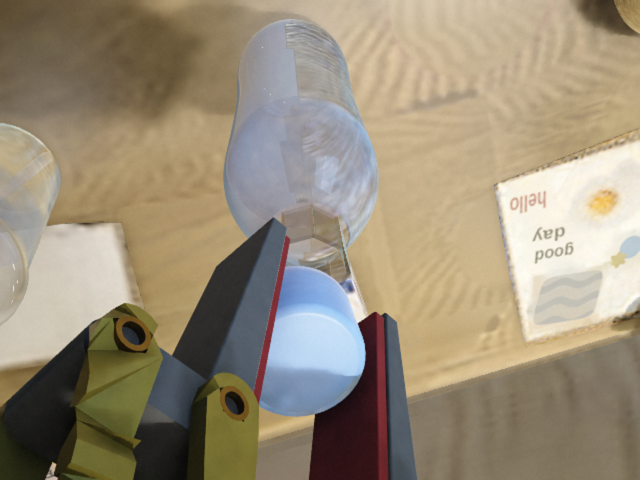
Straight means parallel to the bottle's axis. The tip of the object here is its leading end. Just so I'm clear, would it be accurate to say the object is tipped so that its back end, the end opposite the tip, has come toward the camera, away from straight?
Yes
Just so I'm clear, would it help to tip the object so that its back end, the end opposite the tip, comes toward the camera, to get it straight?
No
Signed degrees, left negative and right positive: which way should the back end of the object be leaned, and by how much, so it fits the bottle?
-5°
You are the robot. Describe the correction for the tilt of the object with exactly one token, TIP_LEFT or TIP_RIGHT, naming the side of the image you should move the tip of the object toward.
TIP_RIGHT
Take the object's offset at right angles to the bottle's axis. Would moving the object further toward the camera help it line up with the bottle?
No
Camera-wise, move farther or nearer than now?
Farther
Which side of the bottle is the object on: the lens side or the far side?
the lens side
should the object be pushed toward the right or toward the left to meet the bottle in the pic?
toward the right
